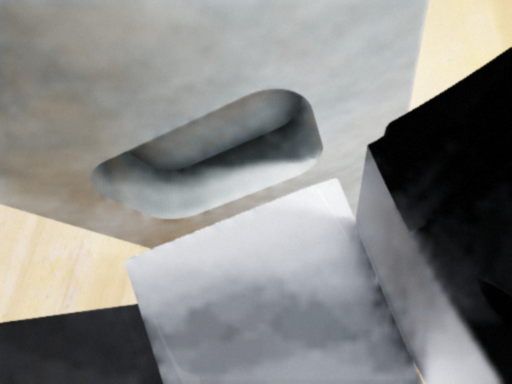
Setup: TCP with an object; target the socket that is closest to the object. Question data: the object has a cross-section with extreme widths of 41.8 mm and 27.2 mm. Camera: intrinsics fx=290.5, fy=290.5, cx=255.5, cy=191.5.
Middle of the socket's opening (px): [215, 170]
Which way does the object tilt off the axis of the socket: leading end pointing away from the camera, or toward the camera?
Toward
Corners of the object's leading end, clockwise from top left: [102, 268], [339, 173], [335, 183], [181, 243]
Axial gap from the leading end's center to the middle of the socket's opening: 12 mm
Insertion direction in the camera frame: [-0.22, -0.86, 0.45]
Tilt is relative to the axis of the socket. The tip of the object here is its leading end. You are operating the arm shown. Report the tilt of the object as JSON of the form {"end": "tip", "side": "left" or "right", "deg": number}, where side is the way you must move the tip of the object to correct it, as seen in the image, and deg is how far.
{"end": "tip", "side": "right", "deg": 9}
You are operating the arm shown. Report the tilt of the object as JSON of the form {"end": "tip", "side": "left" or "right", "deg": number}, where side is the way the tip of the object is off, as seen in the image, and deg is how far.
{"end": "tip", "side": "left", "deg": 9}
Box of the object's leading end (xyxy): [102, 173, 339, 268]
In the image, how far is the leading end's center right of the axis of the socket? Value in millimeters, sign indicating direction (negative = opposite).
2
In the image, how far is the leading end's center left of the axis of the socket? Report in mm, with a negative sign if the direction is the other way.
-2
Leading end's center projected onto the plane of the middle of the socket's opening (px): [225, 168]
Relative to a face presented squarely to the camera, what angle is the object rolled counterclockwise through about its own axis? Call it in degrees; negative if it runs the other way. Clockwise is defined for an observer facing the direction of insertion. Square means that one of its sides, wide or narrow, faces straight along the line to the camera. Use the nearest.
18
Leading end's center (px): [236, 219]
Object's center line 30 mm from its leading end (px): [291, 368]
